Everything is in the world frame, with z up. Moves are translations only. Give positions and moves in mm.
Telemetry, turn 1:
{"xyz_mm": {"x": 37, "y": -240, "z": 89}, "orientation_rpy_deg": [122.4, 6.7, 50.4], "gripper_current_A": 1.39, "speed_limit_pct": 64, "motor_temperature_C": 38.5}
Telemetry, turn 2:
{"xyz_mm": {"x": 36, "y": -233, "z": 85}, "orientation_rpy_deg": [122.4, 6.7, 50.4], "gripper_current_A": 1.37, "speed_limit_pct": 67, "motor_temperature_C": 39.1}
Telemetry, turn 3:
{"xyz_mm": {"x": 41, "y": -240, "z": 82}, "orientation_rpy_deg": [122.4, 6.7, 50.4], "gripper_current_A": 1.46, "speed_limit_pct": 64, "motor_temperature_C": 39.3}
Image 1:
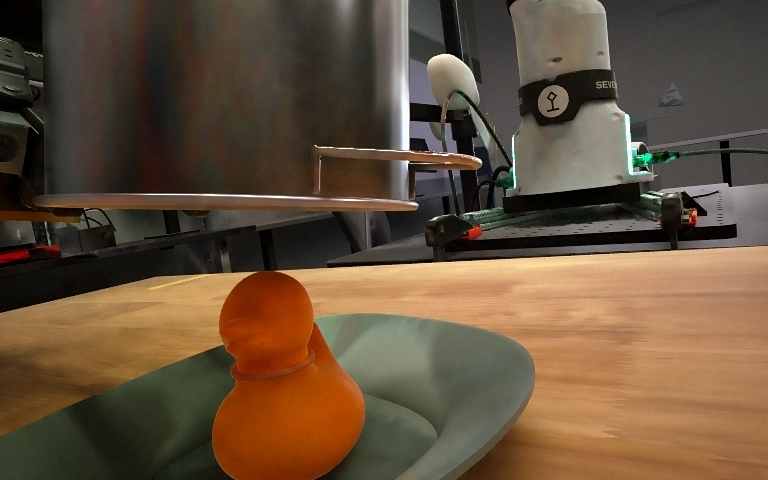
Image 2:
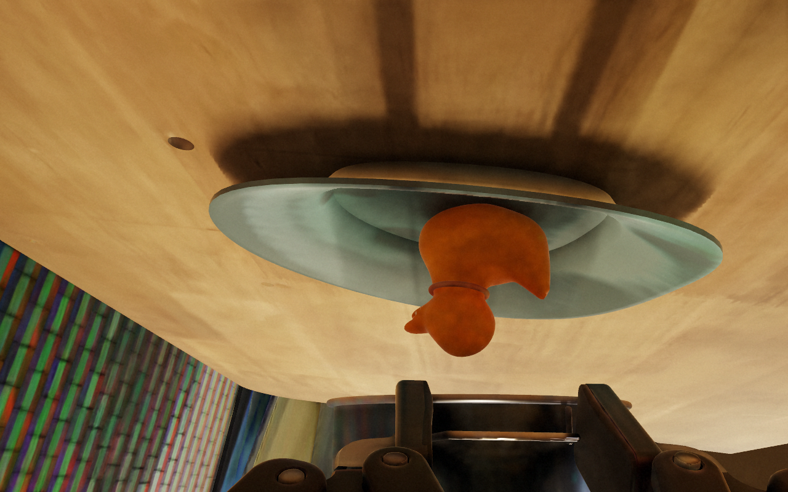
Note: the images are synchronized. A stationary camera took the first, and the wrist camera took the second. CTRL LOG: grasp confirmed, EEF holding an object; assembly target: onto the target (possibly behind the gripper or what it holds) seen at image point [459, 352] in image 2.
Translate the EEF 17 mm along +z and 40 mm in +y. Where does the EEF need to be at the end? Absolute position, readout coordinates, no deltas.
{"x": 41, "y": -200, "z": 99}
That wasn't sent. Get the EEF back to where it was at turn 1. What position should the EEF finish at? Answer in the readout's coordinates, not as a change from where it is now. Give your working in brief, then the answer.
Now at {"x": 41, "y": -240, "z": 82}
Move by {"x": -4, "y": 0, "z": 7}
x: 41 - 4 = 37
y: -240 + 0 = -240
z: 82 + 7 = 89
So: {"x": 37, "y": -240, "z": 89}
